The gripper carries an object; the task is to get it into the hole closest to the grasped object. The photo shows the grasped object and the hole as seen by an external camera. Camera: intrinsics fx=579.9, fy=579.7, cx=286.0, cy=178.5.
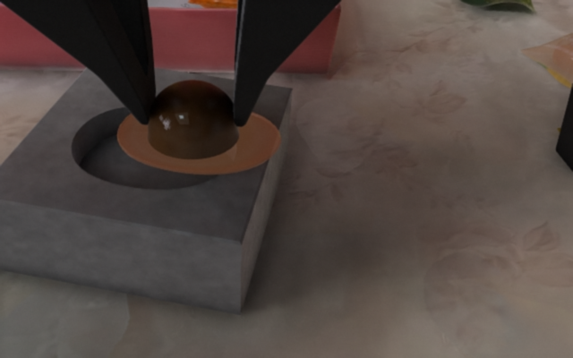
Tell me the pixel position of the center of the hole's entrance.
[155, 143]

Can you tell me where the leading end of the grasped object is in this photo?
[200, 134]

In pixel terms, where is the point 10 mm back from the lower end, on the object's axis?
[199, 106]

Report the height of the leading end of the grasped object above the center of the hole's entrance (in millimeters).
4.2

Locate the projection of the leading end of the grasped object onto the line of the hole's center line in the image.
[154, 132]

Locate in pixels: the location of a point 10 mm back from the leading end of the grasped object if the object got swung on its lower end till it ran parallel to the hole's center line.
[198, 107]

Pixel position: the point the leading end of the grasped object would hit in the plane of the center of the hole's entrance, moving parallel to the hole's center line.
[200, 145]

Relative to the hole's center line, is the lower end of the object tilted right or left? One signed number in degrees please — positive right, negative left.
-1

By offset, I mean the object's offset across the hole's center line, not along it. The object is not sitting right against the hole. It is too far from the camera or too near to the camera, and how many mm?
Too near to the camera, by 2.6 mm.

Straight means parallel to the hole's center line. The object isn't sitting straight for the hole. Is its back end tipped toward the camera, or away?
Away

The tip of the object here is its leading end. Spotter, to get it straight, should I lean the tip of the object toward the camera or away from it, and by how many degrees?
Away from the camera, 5°
